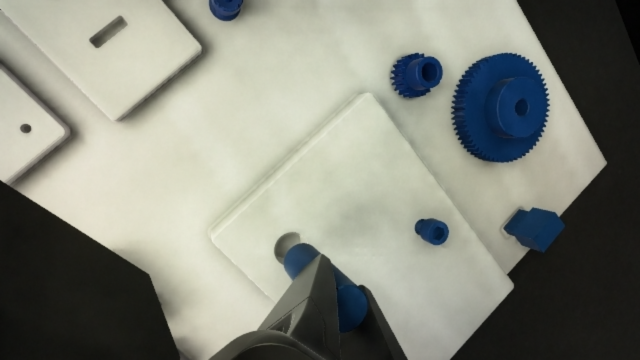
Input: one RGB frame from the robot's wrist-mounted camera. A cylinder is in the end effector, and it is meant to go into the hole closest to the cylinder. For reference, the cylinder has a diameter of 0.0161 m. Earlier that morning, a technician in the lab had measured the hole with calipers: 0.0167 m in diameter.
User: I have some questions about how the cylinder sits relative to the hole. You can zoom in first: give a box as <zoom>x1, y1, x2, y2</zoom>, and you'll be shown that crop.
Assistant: <zoom>230, 200, 370, 340</zoom>
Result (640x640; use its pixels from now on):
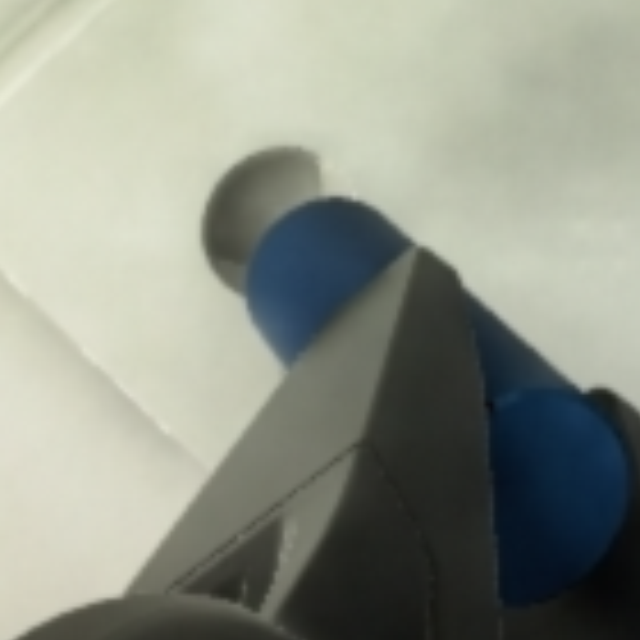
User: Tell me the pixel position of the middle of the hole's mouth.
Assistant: (280, 225)
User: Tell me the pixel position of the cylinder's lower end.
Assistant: (325, 278)
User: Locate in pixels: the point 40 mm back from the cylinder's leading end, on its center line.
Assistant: (481, 448)
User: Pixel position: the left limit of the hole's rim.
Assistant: (202, 232)
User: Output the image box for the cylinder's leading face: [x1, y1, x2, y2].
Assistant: [243, 195, 406, 359]
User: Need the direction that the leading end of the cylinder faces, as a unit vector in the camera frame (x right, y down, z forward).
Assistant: [-0.33, -0.13, 0.93]
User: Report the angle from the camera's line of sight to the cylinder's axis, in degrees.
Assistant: 25°
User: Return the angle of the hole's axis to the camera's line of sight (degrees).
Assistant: 22°
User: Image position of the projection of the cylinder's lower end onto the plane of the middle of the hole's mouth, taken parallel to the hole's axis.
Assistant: (268, 213)
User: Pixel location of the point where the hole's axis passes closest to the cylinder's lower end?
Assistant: (339, 291)
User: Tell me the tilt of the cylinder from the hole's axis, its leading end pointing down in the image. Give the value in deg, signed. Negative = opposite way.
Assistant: -1
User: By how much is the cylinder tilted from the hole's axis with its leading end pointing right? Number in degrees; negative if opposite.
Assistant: -1
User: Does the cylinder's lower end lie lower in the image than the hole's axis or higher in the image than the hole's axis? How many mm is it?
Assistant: higher, 1.4 mm
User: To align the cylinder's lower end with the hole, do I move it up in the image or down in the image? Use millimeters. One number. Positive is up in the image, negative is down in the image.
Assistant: -1.4
